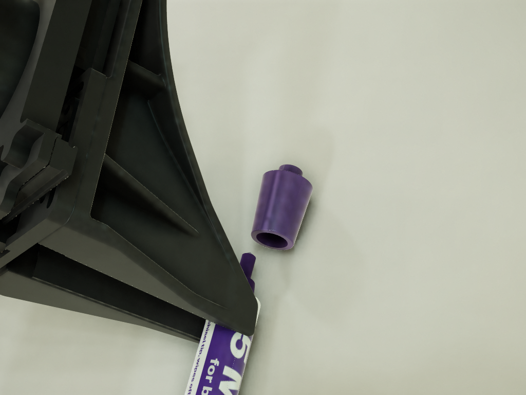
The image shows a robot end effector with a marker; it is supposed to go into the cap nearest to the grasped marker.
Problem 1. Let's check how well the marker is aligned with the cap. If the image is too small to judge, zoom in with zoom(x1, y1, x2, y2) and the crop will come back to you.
zoom(200, 180, 310, 290)
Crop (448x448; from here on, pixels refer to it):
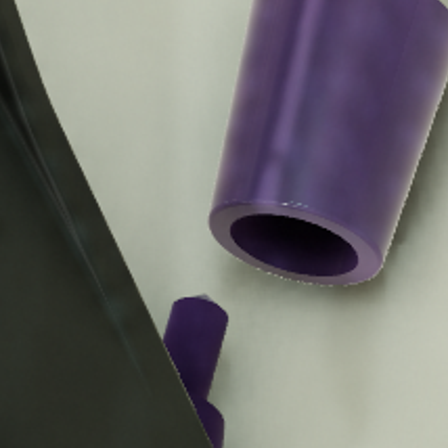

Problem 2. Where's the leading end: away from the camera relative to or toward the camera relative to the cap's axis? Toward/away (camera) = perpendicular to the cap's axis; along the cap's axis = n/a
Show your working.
Leading end at (205, 293), cap at (294, 245)
Gap along the axis ≈ 4.5 mm
Pushed straight in, it lands at (218, 247)
Its miss has a component of 21.9 px away from the camera
Scale that way ≈ 4.71 px/mm
Offset = 21.9 / 4.71 = 4.6 mm
Answer: away

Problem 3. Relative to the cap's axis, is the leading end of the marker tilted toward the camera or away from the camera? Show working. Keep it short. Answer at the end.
If it were straight, the marker would be seen about 67° from end-on
It's seen about 60° from end-on
Its back end leans 67 - 60 = 7° toward the camera, so its leading end points away from the camera
Answer: away

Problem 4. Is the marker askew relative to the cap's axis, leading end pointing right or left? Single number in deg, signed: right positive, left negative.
0

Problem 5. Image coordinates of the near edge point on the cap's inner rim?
(301, 219)

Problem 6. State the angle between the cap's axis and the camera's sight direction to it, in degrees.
66

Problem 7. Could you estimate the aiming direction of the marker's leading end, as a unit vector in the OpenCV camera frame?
[0.22, -0.80, 0.55]

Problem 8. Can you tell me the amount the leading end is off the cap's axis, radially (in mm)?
7.7

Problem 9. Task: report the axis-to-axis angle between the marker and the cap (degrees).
8
